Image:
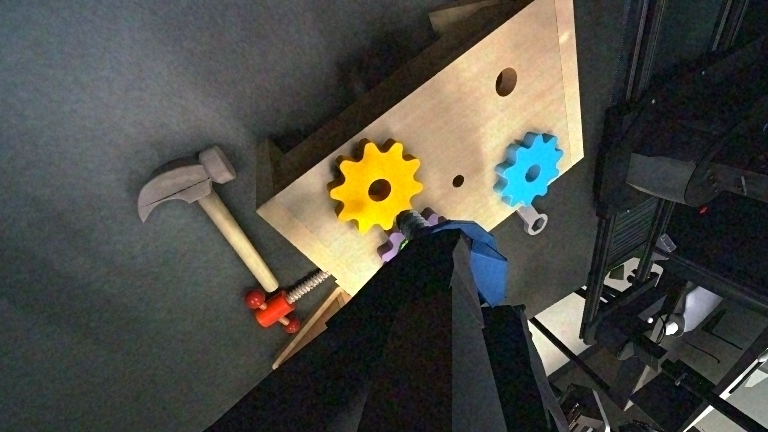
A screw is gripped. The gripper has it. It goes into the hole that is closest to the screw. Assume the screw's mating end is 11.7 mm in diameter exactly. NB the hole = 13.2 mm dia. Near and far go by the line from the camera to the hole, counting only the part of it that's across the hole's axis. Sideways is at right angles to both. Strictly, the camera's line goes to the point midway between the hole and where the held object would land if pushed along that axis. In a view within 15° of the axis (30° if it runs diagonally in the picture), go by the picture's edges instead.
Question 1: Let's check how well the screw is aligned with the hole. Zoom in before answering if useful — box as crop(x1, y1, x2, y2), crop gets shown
crop(320, 150, 430, 260)
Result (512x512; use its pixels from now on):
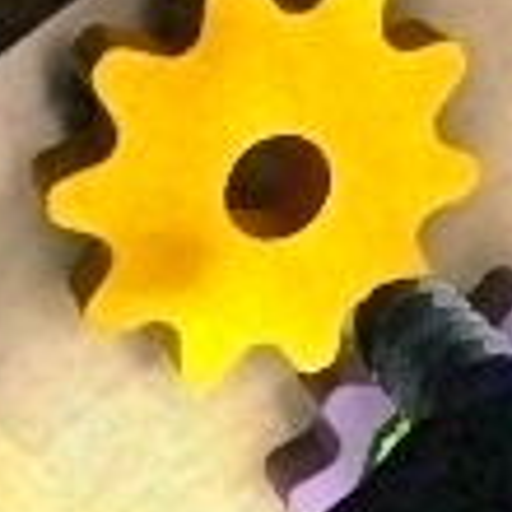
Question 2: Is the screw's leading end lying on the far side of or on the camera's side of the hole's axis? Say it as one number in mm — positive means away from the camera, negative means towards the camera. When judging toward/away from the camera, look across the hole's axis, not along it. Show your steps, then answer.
Leading end at (401, 326), hole at (278, 188)
Gap along the axis ≈ 29.3 mm
Pushed straight in, it lands at (291, 209)
Its miss has a component of 23.5 px away from the camera
Scale that way ≈ 7.12 px/mm
Offset = 23.5 / 7.12 = 3.3 mm
=> +3.3
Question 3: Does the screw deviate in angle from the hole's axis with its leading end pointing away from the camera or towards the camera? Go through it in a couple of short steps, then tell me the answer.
Leading end at (401, 326)
10 mm back along its center line: (435, 364)
If it were straight, that would be at (448, 376)
The difference has a component of 15.5 px towards the camera
At about 7.77 px/mm, that's 15.5 / 7.77 = 2.0 mm
Its back end leans asin(2.0 / 10) = 12° that way, so its leading end points away from the camera
=> Away
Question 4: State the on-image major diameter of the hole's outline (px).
115 px
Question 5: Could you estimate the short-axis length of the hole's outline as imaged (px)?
96 px
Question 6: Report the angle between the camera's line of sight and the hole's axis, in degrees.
33°
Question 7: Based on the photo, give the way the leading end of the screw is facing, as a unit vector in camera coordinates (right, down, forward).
[-0.25, -0.35, 0.90]
